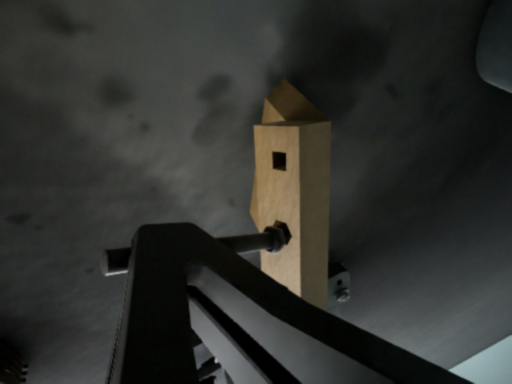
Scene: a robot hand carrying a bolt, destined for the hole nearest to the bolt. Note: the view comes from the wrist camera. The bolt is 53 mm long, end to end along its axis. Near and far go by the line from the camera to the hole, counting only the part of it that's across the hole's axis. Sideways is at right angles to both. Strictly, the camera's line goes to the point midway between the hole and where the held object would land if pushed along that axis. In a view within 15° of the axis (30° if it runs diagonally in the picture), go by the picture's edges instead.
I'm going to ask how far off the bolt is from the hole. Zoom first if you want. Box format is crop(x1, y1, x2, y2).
crop(190, 180, 360, 350)
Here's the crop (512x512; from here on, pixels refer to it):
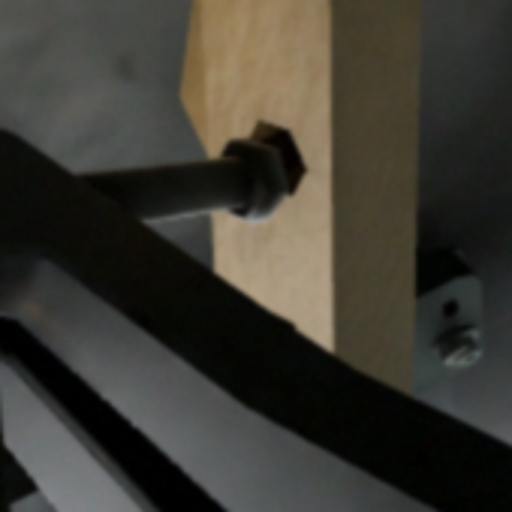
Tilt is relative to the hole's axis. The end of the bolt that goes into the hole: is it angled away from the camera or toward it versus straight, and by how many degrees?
Away from the camera, 7°
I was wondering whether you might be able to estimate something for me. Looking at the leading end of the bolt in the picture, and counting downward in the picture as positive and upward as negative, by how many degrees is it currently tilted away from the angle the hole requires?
+13°
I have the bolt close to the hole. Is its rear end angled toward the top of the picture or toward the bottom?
Top
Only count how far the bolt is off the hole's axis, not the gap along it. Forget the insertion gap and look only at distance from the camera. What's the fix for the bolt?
Move it away from the camera.
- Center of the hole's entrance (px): [275, 158]
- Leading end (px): [262, 178]
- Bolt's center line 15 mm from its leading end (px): [158, 192]
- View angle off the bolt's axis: 44°
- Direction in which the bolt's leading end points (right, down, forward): [0.74, 0.02, 0.68]
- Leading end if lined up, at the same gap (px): [210, 190]
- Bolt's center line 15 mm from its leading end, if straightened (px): [160, 229]
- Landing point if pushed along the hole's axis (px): [327, 144]
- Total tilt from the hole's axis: 15°
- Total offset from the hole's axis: 9.4 mm
